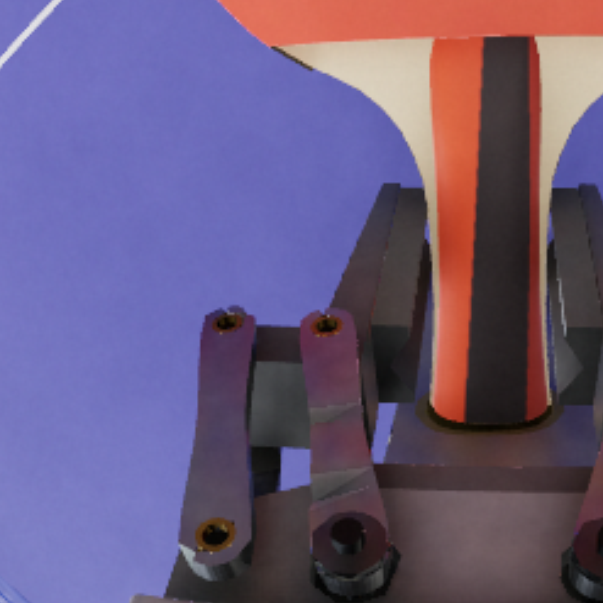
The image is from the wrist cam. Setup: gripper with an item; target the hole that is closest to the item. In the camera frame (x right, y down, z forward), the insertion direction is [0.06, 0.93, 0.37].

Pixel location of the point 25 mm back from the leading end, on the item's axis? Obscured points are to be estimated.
[490, 326]
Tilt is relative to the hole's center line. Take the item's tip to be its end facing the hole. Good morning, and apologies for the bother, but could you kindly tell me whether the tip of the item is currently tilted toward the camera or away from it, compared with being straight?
Away
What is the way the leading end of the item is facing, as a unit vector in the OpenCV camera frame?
[0.05, 0.89, 0.46]
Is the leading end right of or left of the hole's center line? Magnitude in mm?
0 mm
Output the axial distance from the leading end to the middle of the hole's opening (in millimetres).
2
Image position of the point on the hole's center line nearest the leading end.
[489, 399]
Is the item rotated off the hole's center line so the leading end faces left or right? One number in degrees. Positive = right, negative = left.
-1
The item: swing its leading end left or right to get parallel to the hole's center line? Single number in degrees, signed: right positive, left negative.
1
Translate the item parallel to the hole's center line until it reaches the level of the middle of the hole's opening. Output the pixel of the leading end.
[490, 406]
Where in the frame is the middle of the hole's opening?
[489, 406]
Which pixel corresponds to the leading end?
[490, 399]
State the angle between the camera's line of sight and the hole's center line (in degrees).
58
